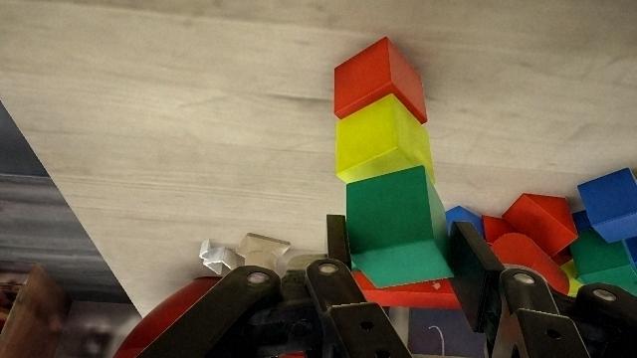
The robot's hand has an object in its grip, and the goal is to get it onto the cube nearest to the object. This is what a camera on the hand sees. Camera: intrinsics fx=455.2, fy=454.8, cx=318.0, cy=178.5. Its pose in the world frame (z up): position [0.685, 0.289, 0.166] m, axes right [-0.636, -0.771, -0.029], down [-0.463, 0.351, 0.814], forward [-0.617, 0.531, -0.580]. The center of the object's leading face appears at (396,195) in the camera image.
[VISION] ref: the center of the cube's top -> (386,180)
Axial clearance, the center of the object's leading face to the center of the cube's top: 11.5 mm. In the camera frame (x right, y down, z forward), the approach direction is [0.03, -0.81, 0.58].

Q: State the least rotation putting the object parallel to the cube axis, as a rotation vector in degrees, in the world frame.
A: [0, -1, 0]

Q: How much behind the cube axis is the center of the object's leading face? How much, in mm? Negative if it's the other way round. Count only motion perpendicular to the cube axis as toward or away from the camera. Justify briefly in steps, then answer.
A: Leading end at (396,195), cube at (386,180)
Gap along the axis ≈ 11.5 mm
Pushed straight on, it lands at (394,170)
Its miss has a component of 9.3 px toward the viewer
Scale that way ≈ 1.47 px/mm
Offset = 9.3 / 1.47 = 6.3 mm
Answer: -6.3

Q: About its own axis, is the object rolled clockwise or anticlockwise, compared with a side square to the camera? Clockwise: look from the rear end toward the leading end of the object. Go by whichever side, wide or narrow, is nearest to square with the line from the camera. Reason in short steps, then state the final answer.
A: Across its leading end, its midline runs from (360,203) to (434,186)
Square to the camera, that would run from (357,197) to (436,192)
So it's rolled about 16° anticlockwise
Answer: Anticlockwise

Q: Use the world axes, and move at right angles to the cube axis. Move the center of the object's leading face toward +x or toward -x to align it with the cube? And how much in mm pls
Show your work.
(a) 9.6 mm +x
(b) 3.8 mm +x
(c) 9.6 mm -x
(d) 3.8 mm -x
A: Move to the right ≈ -3.4 mm, along [-0.50, -0.87, 0.00]
Move away from the viewer ≈ 6.3 mm, along [-0.87, 0.50, 0.00]
x: -3.4 × -0.5 + 6.3 × -0.87 = -3.8 mm
Answer: d

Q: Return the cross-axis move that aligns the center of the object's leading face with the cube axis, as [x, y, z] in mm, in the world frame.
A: [-3.8, 6.1, 0.0]

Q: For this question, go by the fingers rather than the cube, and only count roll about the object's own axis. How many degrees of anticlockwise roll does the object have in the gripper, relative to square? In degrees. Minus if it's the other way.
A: 28

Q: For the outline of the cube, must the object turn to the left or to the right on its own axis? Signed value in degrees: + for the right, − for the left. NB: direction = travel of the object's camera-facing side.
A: -14

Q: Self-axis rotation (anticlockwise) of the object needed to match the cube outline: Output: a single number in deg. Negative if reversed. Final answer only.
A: 14

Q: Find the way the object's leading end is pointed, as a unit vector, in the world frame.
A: [-0.01, 0.00, -1.00]
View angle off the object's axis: 56°
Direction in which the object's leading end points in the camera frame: [0.03, -0.81, 0.59]
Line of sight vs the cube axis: 55°
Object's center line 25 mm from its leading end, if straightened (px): (401,256)
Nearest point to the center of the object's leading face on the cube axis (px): (387,204)
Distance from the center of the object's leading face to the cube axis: 7.2 mm
